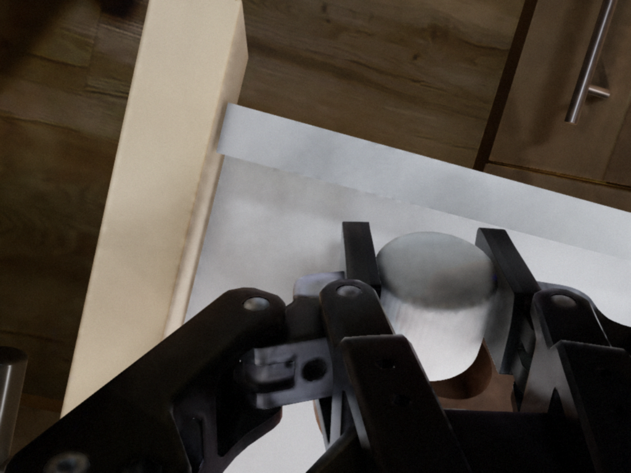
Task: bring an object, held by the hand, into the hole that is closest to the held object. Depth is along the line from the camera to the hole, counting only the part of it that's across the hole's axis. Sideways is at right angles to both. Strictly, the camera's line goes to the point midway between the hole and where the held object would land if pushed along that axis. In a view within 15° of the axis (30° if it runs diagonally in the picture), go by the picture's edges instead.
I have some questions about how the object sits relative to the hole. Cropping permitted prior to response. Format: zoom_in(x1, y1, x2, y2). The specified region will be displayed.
zoom_in(270, 193, 550, 473)
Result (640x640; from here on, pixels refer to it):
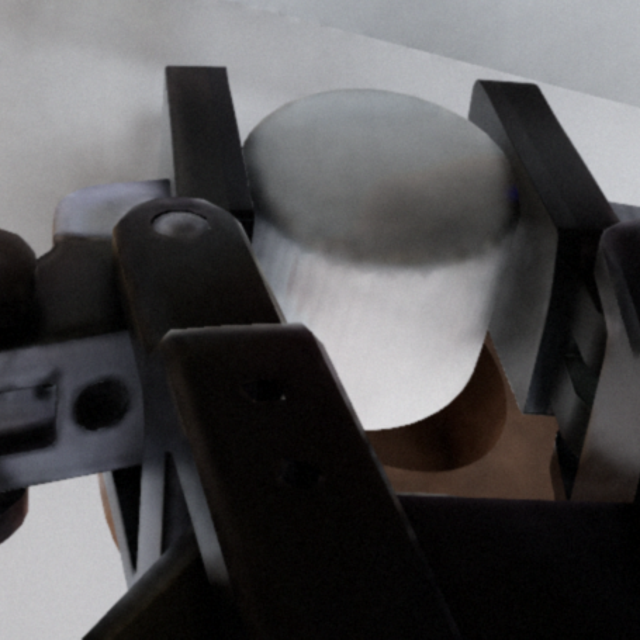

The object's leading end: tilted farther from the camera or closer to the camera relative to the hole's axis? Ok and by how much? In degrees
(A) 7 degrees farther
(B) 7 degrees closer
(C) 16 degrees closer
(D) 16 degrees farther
A

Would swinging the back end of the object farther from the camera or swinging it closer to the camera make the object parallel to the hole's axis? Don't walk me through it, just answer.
farther

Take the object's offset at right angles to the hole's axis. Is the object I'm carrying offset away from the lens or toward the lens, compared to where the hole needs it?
It's offset toward the lens.

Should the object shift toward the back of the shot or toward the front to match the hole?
Toward the back

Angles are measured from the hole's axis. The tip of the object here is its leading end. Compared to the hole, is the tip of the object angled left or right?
Right.

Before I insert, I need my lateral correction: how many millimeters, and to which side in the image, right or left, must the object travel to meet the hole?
6 mm, right

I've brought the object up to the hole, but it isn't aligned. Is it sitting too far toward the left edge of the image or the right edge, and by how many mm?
The left edge, 6 mm

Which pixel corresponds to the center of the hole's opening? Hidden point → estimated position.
[380, 357]

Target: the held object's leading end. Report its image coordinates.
[342, 323]

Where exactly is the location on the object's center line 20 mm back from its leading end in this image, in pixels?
[367, 191]

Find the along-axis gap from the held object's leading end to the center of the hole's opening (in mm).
4 mm

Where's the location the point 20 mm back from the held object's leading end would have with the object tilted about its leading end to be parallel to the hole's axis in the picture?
[411, 195]

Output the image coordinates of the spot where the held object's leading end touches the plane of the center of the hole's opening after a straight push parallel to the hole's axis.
[328, 349]

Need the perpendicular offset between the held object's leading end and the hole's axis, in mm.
7 mm
